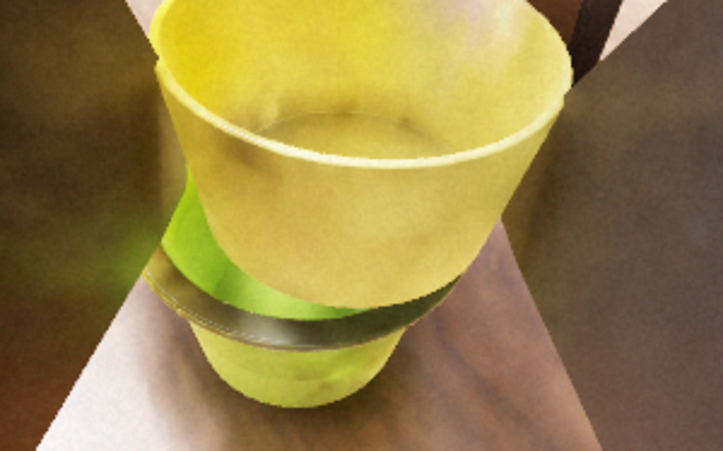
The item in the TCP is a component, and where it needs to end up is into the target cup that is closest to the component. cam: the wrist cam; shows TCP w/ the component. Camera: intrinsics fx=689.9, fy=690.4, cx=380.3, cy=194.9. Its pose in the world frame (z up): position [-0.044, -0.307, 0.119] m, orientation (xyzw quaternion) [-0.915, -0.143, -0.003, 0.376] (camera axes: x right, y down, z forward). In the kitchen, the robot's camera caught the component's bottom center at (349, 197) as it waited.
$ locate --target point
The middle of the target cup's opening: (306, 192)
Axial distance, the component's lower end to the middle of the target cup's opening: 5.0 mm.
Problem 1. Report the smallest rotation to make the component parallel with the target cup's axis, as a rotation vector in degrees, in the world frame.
[3, 2, 0]
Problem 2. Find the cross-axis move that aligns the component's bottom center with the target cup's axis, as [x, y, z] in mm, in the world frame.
[-7.8, 3.0, 0.0]
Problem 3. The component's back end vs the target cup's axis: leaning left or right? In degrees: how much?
left, 1°
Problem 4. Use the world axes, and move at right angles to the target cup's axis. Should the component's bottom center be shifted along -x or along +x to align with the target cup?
-x
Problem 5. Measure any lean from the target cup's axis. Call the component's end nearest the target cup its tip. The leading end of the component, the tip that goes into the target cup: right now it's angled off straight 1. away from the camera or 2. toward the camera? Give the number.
2
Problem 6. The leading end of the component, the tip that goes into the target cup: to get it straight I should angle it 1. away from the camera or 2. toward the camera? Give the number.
1
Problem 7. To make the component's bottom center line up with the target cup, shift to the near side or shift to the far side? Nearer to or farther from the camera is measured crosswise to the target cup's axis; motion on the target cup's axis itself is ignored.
far side
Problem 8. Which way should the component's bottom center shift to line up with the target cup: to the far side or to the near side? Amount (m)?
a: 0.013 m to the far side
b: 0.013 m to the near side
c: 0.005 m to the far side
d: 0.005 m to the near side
c
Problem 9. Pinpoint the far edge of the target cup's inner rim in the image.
(316, 100)
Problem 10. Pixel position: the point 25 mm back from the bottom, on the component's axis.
(363, 53)
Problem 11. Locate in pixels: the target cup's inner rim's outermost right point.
(451, 205)
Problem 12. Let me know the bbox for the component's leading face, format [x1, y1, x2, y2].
[203, 113, 489, 309]
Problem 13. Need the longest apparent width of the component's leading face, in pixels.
285 px
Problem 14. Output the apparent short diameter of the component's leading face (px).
196 px
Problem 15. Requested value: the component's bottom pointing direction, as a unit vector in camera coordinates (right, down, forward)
[-0.10, 0.73, 0.67]
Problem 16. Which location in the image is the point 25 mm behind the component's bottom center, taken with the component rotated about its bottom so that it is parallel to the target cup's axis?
(365, 60)
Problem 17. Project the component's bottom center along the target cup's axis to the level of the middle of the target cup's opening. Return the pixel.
(346, 219)
